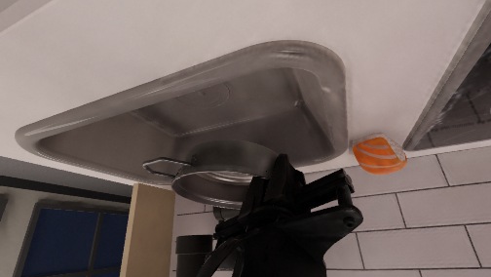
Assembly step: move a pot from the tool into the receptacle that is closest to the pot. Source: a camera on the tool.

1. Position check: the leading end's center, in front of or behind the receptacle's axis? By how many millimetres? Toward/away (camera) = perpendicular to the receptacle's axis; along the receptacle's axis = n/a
Can't tell exactly from this view: probably between 7.0 mm in front and 4.0 mm behind. A closer look or another angle would help.

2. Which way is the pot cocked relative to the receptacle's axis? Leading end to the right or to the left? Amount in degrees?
8° right

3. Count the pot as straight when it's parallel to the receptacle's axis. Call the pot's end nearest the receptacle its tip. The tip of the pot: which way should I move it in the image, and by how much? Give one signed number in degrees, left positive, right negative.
8°

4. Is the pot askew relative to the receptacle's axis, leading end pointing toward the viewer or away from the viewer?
away

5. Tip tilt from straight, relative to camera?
6° away from the camera.

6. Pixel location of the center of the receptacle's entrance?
x=201, y=154

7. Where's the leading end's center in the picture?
x=236, y=161

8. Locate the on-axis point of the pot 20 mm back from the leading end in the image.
x=233, y=182

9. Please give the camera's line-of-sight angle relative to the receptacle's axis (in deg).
70

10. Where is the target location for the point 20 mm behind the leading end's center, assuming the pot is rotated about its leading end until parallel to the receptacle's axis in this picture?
x=236, y=183

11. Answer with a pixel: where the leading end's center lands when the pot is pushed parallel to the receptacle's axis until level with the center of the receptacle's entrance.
x=235, y=154

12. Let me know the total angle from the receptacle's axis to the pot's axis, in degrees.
10
